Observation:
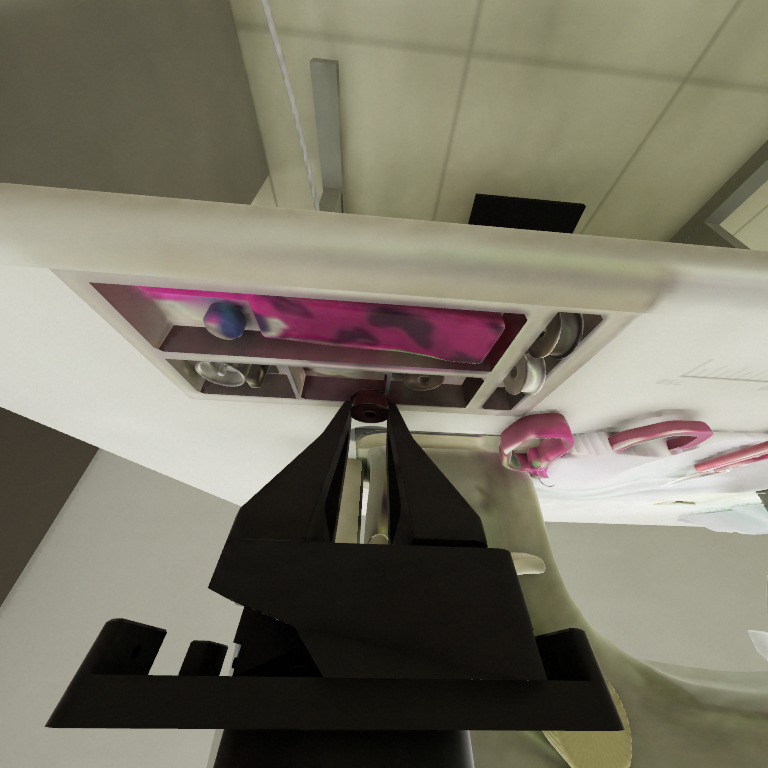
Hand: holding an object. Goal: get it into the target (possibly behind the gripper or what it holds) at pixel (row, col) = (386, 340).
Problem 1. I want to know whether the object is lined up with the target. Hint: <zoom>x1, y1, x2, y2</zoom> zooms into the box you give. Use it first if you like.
<zoom>270, 210, 570, 510</zoom>
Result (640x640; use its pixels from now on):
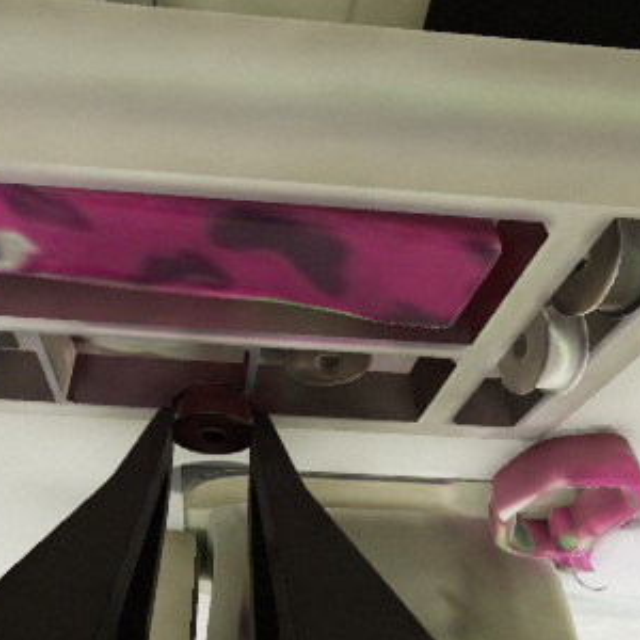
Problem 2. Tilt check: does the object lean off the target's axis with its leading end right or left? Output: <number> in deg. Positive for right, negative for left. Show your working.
Leading end at (214, 404)
10 mm back along its center line: (212, 441)
If it were straight, that would be at (212, 442)
The difference has a component of 0.7 px left
At about 4.27 px/mm, that's 0.7 / 4.27 = 0.2 mm
Its back end leans asin(0.2 / 10) = 1° that way, so its leading end points right
So: 1
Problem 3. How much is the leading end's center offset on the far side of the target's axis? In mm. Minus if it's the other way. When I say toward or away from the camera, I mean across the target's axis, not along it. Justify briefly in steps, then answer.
Leading end at (214, 404), target at (150, 377)
Gap along the axis ≈ 0.8 mm
Pushed straight in, it lands at (214, 402)
Its miss has a component of 19.4 px farther from the camera
Scale that way ≈ 2.16 px/mm
Offset = 19.4 / 2.16 = 9.0 mm
So: 9.0
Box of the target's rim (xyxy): [37, 332, 252, 412]
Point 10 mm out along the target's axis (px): (145, 415)
